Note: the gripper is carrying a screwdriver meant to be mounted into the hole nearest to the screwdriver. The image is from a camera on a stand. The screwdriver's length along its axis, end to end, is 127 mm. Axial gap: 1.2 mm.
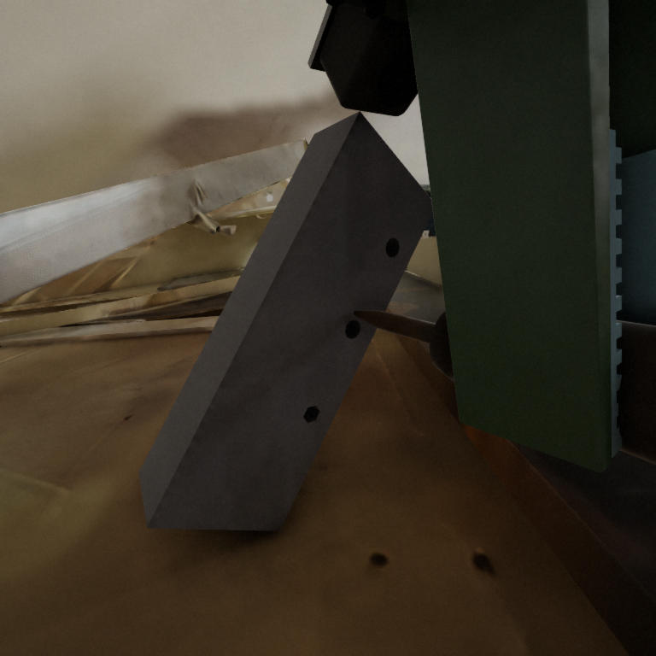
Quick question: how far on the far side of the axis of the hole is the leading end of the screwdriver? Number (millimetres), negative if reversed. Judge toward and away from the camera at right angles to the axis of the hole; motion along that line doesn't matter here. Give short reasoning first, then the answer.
Leading end at [355, 313], hole at [352, 329]
Gap along the axis ≈ 1.2 mm
Pushed straight in, it lands at [353, 312]
Its miss has a component of 4.7 px closer to the camera
Scale that way ≈ 2.06 px/mm
Offset = 4.7 / 2.06 = 2.3 mm
Answer: -2.3
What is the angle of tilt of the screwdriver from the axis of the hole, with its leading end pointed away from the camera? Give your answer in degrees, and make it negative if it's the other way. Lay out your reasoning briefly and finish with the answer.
Leading end at [355, 313]
30 mm back along its center line: [420, 330]
If it were straight, that would be at [420, 331]
The difference has a component of 0.7 px closer to the camera
At about 2.2 px/mm, that's 0.7 / 2.2 = 0.3 mm
Its tail end leans asin(0.3 / 30) = 1° that way, so its leading end points farther from the camera
Answer: +1
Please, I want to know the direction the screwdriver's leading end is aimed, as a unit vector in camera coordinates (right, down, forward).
[-0.55, -0.21, 0.81]
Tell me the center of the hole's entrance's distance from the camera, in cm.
12.0 cm
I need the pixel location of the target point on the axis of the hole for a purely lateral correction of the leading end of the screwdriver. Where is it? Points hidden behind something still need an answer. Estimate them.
[355, 330]
